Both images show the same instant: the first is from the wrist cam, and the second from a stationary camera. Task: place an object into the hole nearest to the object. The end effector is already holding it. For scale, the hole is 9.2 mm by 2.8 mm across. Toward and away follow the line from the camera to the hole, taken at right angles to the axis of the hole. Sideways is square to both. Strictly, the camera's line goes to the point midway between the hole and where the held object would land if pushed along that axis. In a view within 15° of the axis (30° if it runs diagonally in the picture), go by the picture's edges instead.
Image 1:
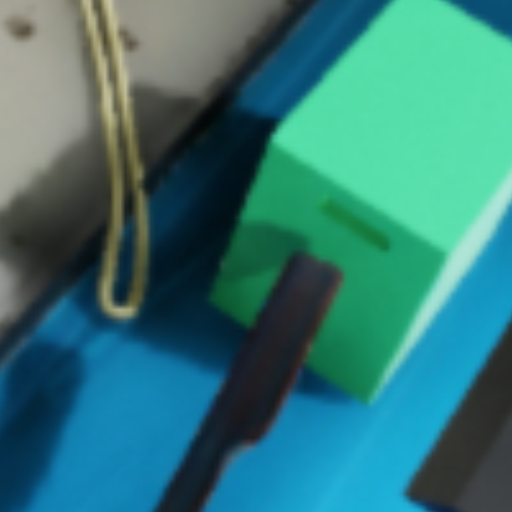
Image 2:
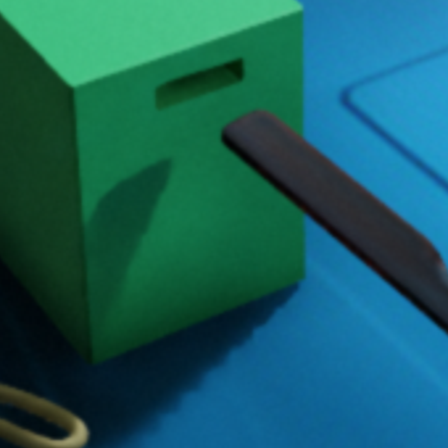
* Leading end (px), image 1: (322, 259)
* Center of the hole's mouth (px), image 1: (353, 223)
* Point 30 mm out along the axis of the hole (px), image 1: (210, 399)
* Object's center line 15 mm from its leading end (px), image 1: (262, 364)
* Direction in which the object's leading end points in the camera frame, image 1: [0.43, -0.64, 0.63]
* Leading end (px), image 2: (238, 118)
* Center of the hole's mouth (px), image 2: (199, 83)
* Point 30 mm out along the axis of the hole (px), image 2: (384, 260)
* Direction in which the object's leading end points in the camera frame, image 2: [-0.64, -0.49, 0.59]
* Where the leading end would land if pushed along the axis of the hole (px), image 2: (198, 80)
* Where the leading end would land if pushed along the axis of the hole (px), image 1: (353, 220)
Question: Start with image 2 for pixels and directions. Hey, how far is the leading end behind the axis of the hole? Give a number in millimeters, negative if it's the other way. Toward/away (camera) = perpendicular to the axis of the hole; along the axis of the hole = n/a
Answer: 0
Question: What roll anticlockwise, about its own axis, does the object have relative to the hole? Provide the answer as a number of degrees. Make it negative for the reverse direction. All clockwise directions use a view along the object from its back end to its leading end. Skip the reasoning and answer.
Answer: -11
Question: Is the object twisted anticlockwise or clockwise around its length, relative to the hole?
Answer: Clockwise
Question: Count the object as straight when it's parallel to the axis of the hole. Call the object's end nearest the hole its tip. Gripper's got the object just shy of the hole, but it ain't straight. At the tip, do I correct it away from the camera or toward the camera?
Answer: Away
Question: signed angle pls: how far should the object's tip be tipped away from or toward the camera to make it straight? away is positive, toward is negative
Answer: +10°
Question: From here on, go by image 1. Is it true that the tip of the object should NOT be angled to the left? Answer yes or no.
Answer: yes
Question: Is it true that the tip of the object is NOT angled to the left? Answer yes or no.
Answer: no
